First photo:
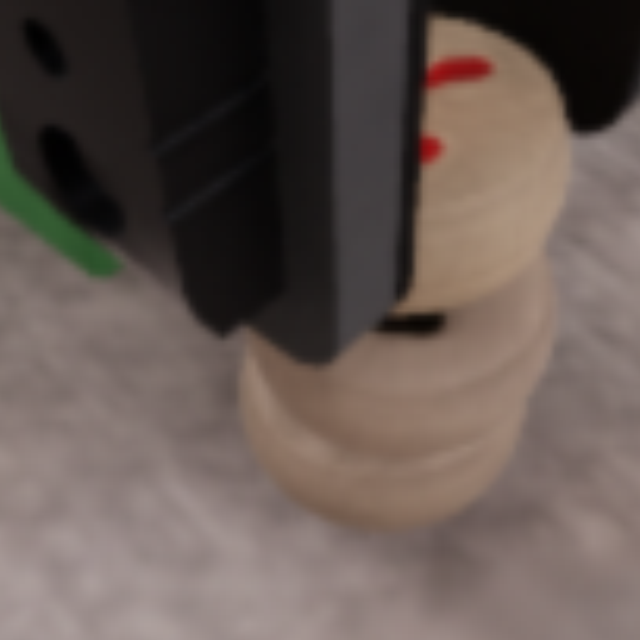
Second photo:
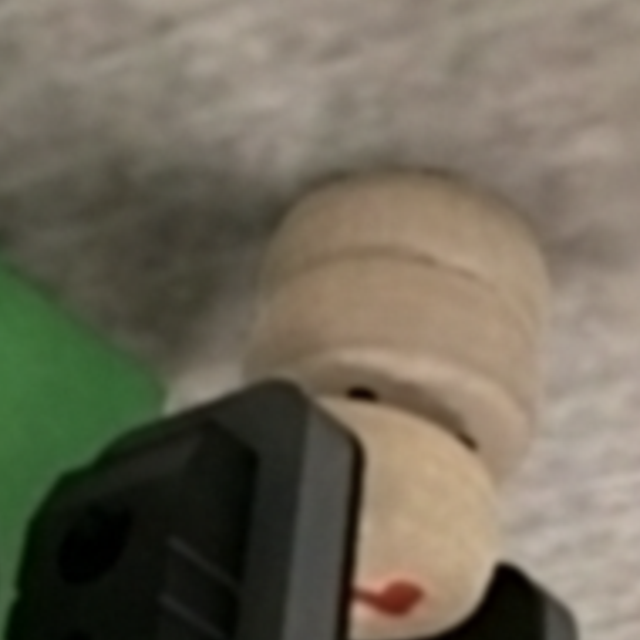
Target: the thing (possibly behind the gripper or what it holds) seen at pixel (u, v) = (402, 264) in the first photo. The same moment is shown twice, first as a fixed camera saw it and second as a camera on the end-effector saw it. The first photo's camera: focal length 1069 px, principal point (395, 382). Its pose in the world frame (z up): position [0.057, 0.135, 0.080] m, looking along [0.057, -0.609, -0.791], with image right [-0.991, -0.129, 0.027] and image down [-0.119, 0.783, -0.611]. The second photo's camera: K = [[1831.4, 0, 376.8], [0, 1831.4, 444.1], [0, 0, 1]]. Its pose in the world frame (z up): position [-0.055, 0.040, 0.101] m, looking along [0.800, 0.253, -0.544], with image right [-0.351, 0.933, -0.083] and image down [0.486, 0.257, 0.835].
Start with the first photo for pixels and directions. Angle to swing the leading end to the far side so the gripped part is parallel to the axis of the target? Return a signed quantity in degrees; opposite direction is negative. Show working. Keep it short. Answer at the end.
Leading end at (397, 211)
10 mm back along its center line: (394, 99)
If it were straight, that would be at (402, 103)
The difference has a component of 3.5 px to the far side
At about 9.19 px/mm, that's 3.5 / 9.19 = 0.4 mm
Its rear end leans asin(0.4 / 10) = 2° that way, so its leading end points to the near side
Final answer: 2
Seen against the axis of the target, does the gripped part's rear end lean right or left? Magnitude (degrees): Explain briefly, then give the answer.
Leading end at (397, 211)
10 mm back along its center line: (394, 99)
If it were straight, that would be at (402, 103)
The difference has a component of 7.9 px left
At about 14.58 px/mm, that's 7.9 / 14.58 = 0.5 mm
Its rear end leans asin(0.5 / 10) = 3° that way, so its leading end points right
Final answer: Left, 3°
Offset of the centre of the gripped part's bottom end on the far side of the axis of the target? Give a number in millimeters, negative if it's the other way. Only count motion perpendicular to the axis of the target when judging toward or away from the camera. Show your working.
The first photo: leading end at (397, 211), target at (402, 264)
The second photo: leading end at (348, 469), target at (386, 442)
Let g be the gap along the axis, d the offset away from the first photo's camera, and s the offset to the right in the first photo
s ≈ -0.6 mm
In the first photo it looks 4.0 mm out along the axis: 0.69 g + 0.72 d = 4.0
In the second photo it looks 2.5 mm out along the axis: 0.84 g - 0.12 d - 0.53 s = 2.5
Solving: g = 3.0 mm, d = 2.7 mm
Final answer: 2.7
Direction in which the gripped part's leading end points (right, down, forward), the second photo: [0.13, -0.85, 0.50]
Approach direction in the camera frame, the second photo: [0.08, -0.84, 0.54]
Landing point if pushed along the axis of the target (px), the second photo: (352, 438)
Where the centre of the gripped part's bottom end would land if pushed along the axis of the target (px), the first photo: (396, 239)
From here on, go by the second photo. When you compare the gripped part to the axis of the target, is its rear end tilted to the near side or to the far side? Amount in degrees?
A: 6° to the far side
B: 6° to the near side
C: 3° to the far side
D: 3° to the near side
C
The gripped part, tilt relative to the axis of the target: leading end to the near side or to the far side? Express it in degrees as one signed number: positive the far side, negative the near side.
-3
